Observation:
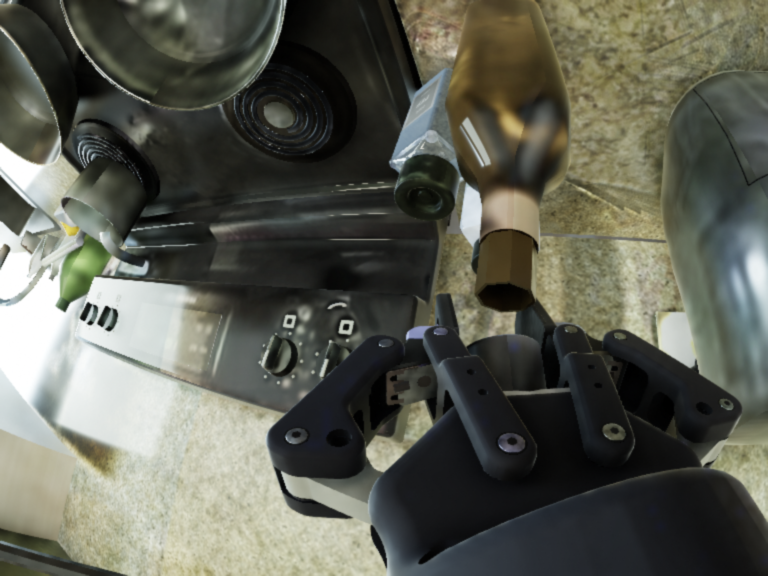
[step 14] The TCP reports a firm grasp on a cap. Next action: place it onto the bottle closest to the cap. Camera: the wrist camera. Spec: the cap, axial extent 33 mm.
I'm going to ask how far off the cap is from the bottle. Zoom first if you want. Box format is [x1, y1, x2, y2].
[420, 240, 570, 390]
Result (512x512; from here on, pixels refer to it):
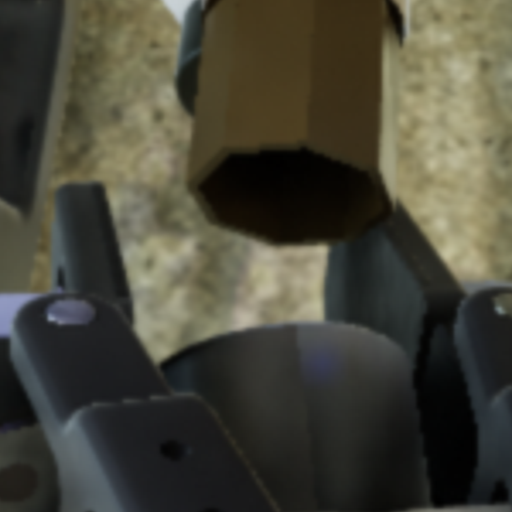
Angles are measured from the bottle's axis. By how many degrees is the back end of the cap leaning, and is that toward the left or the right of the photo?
11.9°, toward the right.
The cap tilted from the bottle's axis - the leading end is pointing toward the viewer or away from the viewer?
Away
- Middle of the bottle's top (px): [291, 198]
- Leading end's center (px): [273, 378]
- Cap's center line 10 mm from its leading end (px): [281, 462]
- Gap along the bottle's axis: 23.1 mm
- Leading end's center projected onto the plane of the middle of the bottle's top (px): [291, 198]
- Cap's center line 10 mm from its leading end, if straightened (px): [262, 463]
